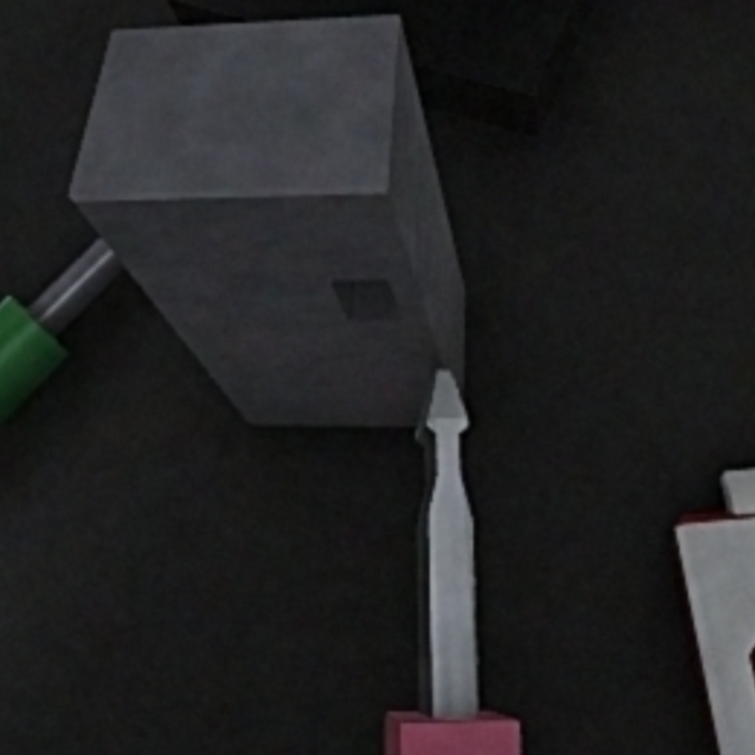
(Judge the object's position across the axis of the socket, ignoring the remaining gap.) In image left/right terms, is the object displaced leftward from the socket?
No

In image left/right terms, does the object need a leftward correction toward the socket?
Yes

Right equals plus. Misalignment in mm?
9 mm

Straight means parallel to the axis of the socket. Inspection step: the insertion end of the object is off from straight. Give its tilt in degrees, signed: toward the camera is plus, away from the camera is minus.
8°

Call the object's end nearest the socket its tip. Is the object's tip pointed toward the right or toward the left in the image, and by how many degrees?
Toward the left, 4°

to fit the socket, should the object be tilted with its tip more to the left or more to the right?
right
